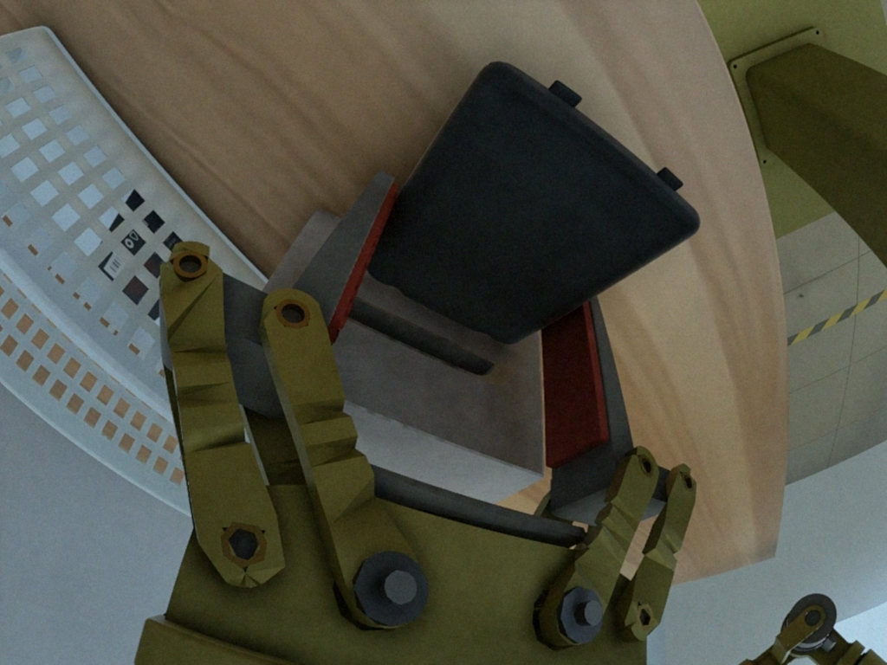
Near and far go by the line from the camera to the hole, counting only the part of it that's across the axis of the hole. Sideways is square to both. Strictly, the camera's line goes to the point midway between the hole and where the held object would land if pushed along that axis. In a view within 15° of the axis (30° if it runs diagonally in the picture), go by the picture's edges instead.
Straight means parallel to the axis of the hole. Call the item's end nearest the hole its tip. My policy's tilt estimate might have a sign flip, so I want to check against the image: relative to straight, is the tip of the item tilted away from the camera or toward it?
The tip is tilted away from the camera.
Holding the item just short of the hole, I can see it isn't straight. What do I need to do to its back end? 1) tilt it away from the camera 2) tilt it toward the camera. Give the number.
1
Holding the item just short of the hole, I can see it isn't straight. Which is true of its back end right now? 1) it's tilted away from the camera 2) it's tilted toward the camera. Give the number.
2
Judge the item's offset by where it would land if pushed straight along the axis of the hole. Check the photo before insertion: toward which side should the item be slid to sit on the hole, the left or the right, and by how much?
The left, 3.7 mm
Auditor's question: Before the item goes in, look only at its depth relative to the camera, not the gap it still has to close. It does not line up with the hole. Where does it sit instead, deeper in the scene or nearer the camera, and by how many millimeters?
Deeper in the scene, 17.9 mm
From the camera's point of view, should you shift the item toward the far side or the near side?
The near side
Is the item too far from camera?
Yes
